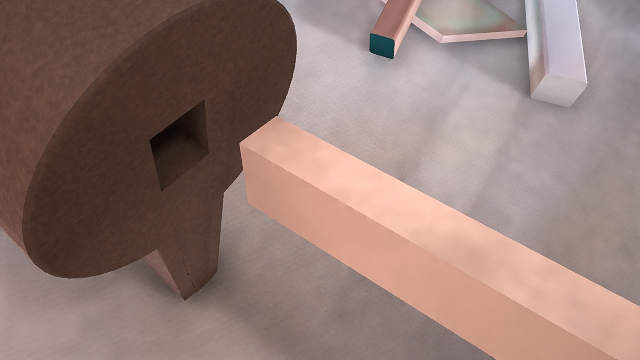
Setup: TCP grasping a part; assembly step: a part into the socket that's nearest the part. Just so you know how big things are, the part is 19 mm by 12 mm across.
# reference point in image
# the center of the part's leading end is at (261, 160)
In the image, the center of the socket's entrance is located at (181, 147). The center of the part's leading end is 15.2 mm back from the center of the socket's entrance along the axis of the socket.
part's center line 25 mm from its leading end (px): (346, 209)
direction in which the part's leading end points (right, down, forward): [-0.77, -0.44, 0.46]
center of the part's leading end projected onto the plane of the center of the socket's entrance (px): (216, 122)

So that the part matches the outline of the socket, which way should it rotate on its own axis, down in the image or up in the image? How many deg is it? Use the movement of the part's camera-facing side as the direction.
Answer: 6.8 deg down

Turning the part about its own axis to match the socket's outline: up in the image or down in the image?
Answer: down

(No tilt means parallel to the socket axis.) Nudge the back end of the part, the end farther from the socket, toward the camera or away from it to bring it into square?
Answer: Away from it

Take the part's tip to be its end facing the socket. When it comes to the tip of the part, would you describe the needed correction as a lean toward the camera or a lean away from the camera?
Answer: Toward

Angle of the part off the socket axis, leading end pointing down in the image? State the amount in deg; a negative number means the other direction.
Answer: +8.0

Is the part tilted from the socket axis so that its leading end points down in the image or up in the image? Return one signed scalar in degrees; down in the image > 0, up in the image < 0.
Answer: +8.0

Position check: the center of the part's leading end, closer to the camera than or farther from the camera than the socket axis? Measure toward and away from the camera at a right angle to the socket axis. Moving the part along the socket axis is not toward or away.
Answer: farther

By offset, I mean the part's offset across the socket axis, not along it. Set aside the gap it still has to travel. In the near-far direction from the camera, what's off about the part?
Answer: It's too far from the camera.
